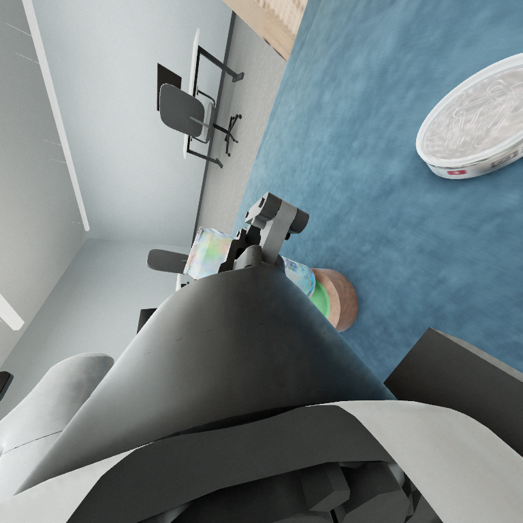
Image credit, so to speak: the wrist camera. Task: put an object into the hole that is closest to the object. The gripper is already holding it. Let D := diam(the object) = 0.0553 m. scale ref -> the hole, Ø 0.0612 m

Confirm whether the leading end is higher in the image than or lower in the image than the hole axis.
higher
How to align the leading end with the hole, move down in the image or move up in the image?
down
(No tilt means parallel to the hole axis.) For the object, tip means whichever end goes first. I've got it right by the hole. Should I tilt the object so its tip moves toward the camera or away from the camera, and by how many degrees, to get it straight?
Tip away from the camera, 3°
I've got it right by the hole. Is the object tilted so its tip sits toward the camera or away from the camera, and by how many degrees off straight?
Tip toward the camera, 3°
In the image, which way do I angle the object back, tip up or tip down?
Tip up
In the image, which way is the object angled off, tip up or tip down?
Tip down
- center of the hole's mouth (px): (307, 301)
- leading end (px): (301, 285)
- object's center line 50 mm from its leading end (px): (272, 275)
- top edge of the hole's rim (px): (304, 279)
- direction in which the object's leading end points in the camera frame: [0.86, 0.31, 0.40]
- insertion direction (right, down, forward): [0.85, 0.06, 0.53]
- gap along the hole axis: 8 mm
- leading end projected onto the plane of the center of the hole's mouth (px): (305, 285)
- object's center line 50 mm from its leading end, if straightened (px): (273, 286)
